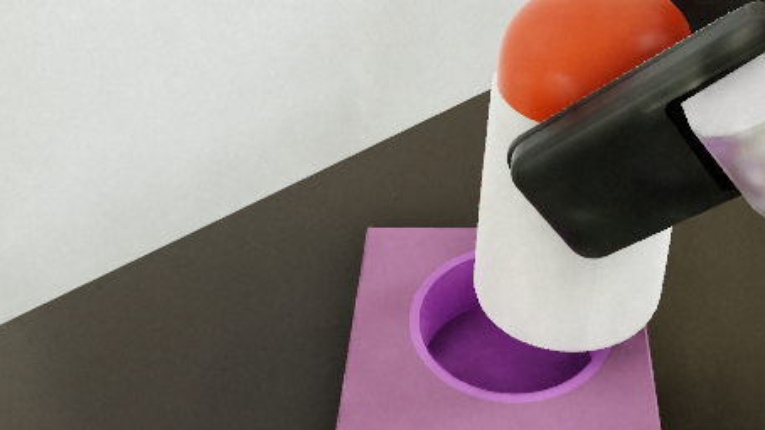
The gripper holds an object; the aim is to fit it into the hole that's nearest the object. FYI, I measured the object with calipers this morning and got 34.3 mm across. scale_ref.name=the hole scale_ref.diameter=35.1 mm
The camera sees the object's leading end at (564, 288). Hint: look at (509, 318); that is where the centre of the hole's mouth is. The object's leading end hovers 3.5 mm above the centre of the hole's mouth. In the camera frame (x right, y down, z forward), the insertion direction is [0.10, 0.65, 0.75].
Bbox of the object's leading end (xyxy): [475, 230, 656, 356]
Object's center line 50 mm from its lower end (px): (593, 50)
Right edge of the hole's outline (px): (603, 327)
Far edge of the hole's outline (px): (517, 253)
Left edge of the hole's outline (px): (420, 309)
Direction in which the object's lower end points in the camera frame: [0.09, 0.69, 0.72]
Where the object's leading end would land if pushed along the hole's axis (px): (562, 300)
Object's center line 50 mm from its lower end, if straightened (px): (594, 60)
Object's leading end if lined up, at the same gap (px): (510, 306)

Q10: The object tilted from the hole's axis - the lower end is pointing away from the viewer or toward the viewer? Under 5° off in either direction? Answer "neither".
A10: neither

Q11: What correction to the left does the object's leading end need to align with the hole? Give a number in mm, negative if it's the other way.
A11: +9.7

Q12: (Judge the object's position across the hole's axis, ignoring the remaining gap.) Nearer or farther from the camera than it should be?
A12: farther
